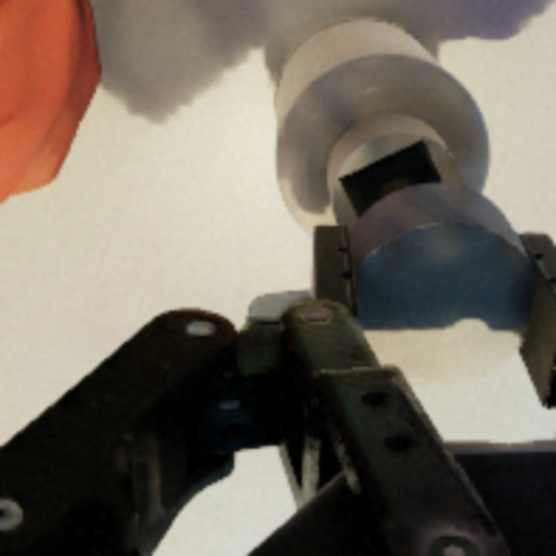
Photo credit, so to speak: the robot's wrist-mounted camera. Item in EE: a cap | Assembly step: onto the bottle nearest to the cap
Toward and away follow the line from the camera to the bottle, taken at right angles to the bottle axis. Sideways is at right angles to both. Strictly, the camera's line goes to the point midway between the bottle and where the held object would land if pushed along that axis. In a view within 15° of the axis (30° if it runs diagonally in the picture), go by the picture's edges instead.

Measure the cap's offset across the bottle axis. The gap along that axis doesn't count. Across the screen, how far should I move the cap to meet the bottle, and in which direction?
1.0 mm to the left
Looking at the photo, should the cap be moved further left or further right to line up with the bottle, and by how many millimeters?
Further left, 1.0 mm
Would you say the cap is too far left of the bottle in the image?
No
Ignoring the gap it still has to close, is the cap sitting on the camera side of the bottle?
No
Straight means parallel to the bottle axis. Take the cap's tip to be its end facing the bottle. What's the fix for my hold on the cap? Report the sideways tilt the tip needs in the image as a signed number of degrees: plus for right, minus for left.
-5°
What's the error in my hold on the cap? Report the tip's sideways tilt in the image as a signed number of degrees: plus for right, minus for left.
5°
